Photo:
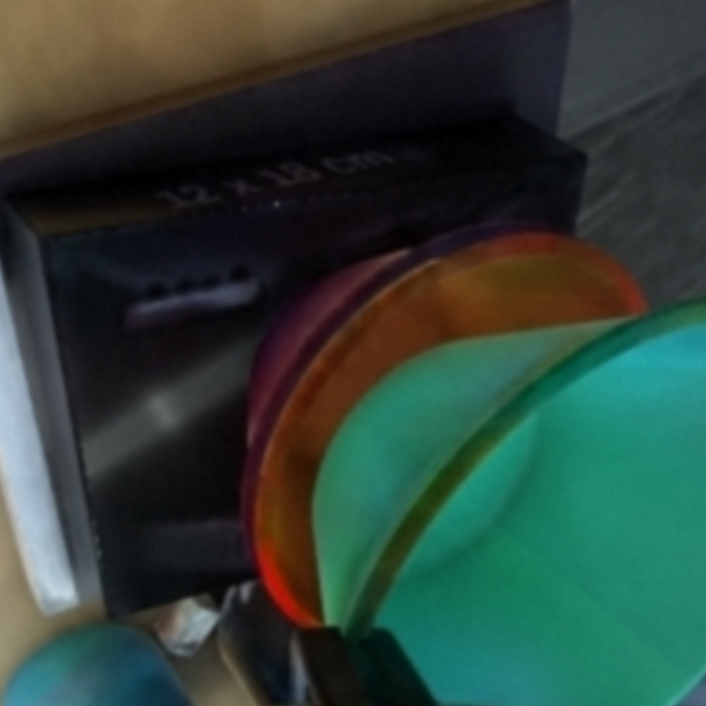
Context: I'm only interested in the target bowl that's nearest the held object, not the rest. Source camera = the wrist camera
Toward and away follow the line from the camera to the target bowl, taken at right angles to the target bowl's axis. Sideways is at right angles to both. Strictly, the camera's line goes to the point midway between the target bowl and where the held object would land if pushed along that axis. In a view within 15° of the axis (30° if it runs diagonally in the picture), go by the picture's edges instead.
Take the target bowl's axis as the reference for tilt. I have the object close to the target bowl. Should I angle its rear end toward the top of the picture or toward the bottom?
Bottom
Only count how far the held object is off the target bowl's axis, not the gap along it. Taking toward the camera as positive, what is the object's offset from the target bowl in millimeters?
26.2 mm
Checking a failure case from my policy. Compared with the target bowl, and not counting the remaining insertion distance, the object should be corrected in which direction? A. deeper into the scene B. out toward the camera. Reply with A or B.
A
